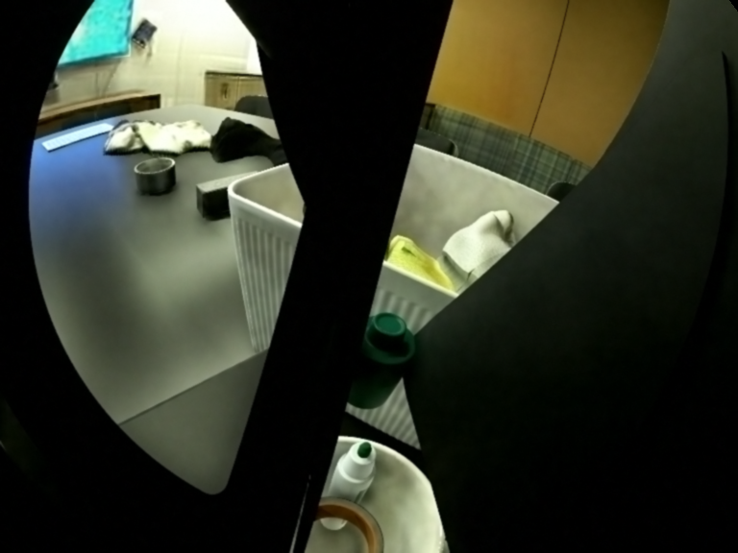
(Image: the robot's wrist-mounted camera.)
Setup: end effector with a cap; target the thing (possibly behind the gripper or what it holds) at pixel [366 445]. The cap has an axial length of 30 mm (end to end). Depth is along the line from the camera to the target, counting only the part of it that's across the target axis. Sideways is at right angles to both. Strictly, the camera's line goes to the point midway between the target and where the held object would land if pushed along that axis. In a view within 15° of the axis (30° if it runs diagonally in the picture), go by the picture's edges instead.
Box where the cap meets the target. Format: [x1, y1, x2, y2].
[280, 290, 460, 470]
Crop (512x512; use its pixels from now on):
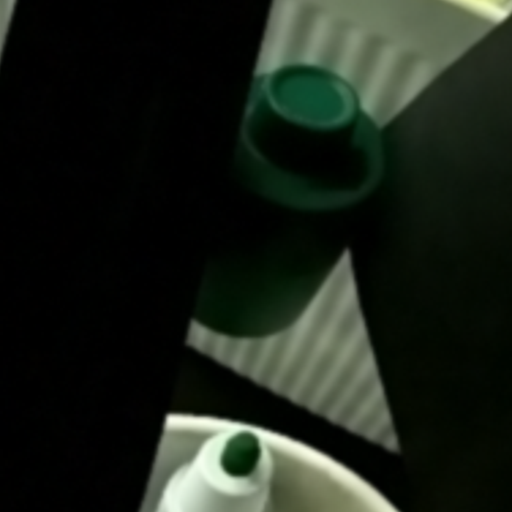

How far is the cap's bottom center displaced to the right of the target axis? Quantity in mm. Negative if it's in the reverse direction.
-9.2

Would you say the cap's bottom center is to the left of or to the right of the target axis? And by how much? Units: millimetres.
Left, 9.2 mm

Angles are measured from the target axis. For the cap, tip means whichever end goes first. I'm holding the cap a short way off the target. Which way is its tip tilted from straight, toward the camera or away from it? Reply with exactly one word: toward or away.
toward

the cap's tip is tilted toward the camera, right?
yes

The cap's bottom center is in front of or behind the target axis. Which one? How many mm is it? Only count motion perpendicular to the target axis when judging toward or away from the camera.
Behind, 4.3 mm
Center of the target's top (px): (247, 440)
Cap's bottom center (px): (238, 279)
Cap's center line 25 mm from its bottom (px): (296, 128)
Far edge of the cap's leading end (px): (262, 230)
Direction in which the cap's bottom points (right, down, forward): [-0.23, 0.82, 0.53]
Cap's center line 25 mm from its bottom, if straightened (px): (289, 137)
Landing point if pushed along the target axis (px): (197, 390)
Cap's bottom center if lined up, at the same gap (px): (301, 339)
